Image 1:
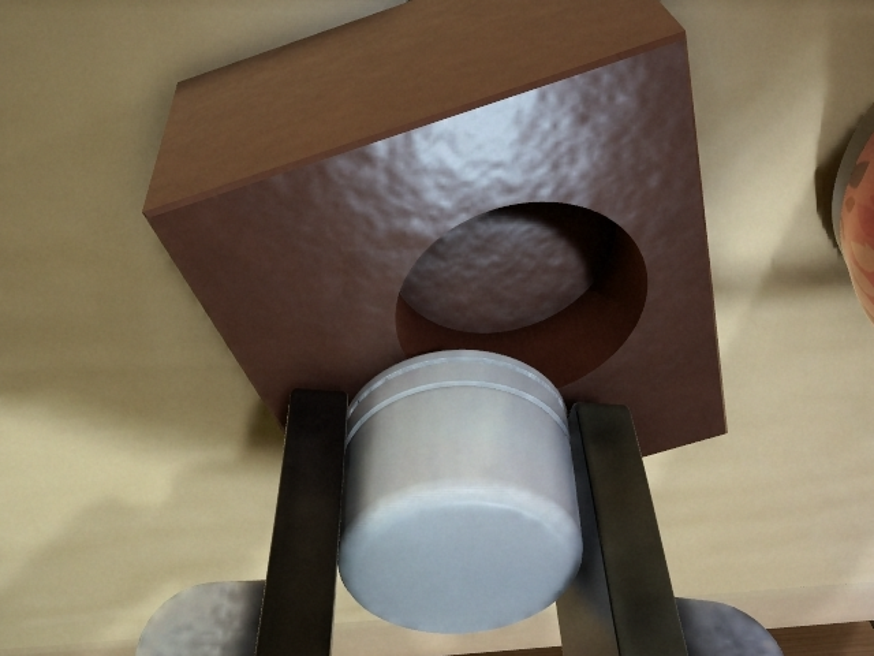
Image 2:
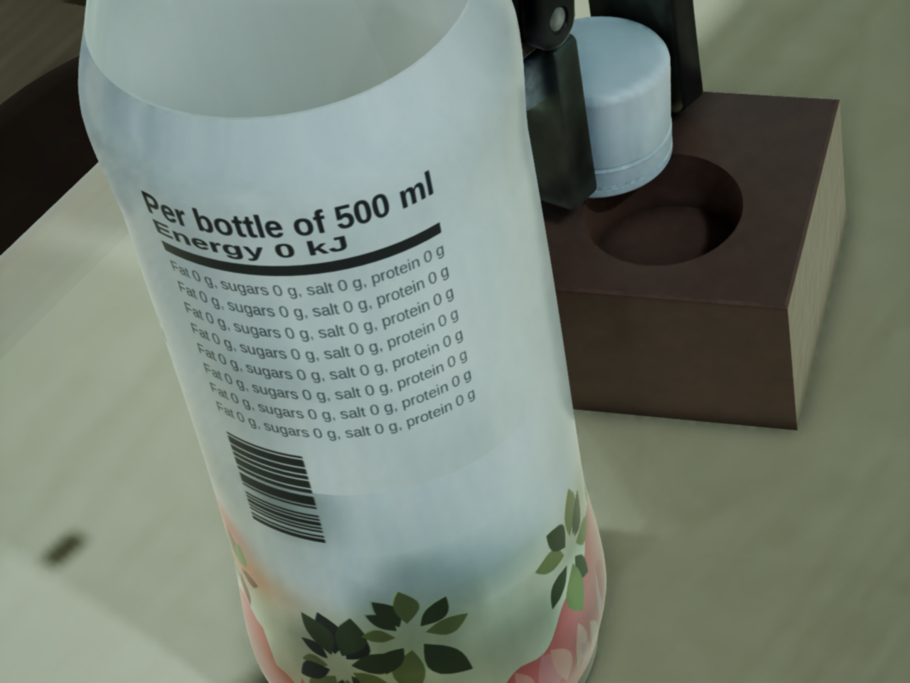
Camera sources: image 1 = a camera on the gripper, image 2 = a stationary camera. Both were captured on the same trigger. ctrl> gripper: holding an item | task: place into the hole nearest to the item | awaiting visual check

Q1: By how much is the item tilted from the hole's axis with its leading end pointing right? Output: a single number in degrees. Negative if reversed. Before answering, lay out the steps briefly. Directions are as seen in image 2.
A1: Leading end at (596, 151)
20 mm back along its center line: (591, 70)
If it were straight, that would be at (585, 75)
The difference has a component of 6.6 px right
At about 5.06 px/mm, that's 6.6 / 5.06 = 1.3 mm
Its back end leans asin(1.3 / 20) = 4° that way, so its leading end points left
Final answer: -4
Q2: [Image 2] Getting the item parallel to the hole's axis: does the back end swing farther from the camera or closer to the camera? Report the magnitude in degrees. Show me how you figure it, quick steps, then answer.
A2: Leading end at (596, 151)
20 mm back along its center line: (591, 70)
If it were straight, that would be at (585, 75)
The difference has a component of 3.7 px farther from the camera
At about 3.21 px/mm, that's 3.7 / 3.21 = 1.2 mm
Its back end leans asin(1.2 / 20) = 3° that way, so its leading end points closer to the camera
Final answer: closer, 3°
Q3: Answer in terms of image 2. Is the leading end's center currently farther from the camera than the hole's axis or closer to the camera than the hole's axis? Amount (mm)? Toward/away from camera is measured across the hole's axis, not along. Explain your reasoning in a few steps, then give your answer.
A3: Image 2: leading end at (596, 151), hole at (662, 208)
Image 1: leading end at (455, 431), hole at (522, 310)
Let g be the gap along the axis, d the offset away from image 2's camera, and s the offset to the right in image 2
s ≈ -11.7 mm
In image 2 it looks 13.2 mm out along the axis: 0.74 g + 0.67 d + 0.01 s = 13.2
In image 1 it looks -13.9 mm across the axis (right is positive): -0.95 d - 0.3 s = -13.9
Solving: g = 1.4 mm, d = 18.3 mm
Final answer: farther, 18.3 mm
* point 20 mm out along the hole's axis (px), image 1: (557, 424)
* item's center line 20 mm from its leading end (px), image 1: (462, 550)
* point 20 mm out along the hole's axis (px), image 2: (653, 132)
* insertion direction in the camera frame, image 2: [0.14, 0.70, 0.70]
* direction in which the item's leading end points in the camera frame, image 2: [0.08, 0.75, 0.66]
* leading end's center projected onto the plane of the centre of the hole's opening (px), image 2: (596, 156)
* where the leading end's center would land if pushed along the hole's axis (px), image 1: (453, 423)
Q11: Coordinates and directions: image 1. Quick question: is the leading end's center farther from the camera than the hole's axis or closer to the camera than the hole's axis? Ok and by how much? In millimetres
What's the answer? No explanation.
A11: farther, 17.7 mm
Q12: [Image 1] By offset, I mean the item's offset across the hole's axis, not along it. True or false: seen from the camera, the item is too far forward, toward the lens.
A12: False
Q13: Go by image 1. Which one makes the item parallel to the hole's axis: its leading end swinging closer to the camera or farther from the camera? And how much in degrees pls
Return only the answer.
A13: closer, 2°
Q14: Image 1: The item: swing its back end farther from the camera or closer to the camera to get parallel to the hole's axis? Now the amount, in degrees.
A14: farther, 2°
